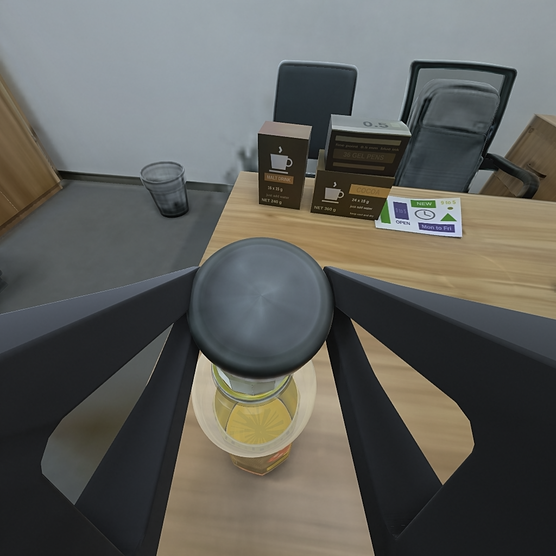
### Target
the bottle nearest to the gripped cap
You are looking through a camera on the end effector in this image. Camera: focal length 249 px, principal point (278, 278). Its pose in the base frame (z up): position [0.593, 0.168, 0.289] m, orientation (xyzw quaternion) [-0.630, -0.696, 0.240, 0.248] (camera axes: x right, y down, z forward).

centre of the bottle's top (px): (253, 341)
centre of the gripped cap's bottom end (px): (261, 314)
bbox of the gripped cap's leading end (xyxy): [198, 259, 323, 382]
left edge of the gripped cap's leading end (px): (198, 318)
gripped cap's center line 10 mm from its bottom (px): (261, 305)
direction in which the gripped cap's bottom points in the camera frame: [-0.05, 0.42, 0.91]
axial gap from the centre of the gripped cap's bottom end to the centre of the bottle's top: 29 mm
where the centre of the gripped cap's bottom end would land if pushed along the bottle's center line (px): (262, 350)
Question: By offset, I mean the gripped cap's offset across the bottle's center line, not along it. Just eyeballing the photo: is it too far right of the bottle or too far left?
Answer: It's too far right.
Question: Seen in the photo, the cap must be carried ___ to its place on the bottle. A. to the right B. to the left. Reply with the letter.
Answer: B
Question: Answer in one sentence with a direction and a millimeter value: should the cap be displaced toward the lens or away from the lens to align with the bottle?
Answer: It should be displaced 4 mm away from the lens.
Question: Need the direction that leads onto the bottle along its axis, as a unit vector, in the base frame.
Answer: [0.00, 0.00, -1.00]
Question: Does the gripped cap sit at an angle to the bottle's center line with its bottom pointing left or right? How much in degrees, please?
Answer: 1 degree right
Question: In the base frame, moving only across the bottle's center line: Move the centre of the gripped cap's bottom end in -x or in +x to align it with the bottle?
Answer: -x
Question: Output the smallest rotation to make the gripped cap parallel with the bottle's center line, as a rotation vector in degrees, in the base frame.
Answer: [2, -16, 0]
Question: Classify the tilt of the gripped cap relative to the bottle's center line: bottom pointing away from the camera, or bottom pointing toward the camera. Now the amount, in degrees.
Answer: 16 degrees away
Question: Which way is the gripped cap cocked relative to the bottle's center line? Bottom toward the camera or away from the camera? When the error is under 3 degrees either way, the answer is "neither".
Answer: away
